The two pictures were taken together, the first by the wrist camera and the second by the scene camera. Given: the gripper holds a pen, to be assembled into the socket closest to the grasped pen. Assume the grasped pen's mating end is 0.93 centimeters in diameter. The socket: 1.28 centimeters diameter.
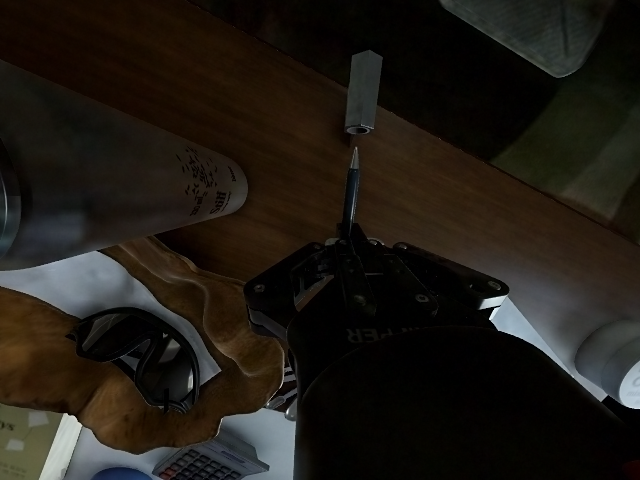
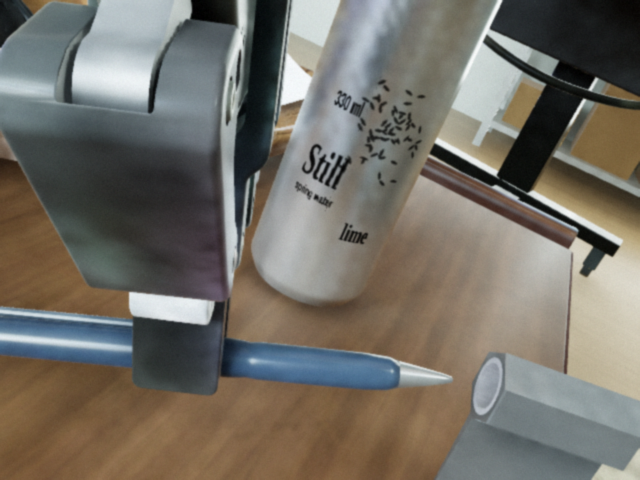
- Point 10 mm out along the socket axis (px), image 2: [453, 373]
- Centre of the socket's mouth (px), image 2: [487, 385]
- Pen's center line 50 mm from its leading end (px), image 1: [349, 211]
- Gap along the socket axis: 9.3 mm
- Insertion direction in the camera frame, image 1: [0.07, -0.97, -0.25]
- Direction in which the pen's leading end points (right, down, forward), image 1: [0.03, -0.88, -0.48]
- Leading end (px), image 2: [453, 379]

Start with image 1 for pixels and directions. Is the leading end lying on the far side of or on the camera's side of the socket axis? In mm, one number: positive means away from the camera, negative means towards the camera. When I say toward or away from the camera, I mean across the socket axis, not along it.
1.7

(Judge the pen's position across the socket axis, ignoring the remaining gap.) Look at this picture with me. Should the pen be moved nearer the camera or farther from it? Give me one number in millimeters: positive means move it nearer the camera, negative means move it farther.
+1.7 mm

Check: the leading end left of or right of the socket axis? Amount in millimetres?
0.0 mm

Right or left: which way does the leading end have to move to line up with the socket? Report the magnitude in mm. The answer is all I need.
0.0 mm
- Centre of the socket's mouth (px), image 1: [358, 130]
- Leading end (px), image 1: [356, 145]
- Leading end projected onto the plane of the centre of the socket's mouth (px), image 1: [358, 131]
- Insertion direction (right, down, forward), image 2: [0.93, 0.34, 0.10]
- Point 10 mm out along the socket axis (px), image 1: [356, 146]
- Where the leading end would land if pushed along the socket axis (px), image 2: [484, 391]

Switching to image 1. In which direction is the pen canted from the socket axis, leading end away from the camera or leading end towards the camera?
Towards

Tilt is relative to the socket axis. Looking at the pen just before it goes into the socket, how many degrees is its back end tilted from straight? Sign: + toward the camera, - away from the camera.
-14°
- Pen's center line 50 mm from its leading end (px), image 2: [267, 361]

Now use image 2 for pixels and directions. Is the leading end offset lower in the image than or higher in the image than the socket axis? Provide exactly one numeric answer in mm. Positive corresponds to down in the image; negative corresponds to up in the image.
1.6

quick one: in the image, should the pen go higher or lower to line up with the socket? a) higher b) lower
a

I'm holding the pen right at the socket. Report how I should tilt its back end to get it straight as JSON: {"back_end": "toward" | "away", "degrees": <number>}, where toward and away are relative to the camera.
{"back_end": "toward", "degrees": 5}

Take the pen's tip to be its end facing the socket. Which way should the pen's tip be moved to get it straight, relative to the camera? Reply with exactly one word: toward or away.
away
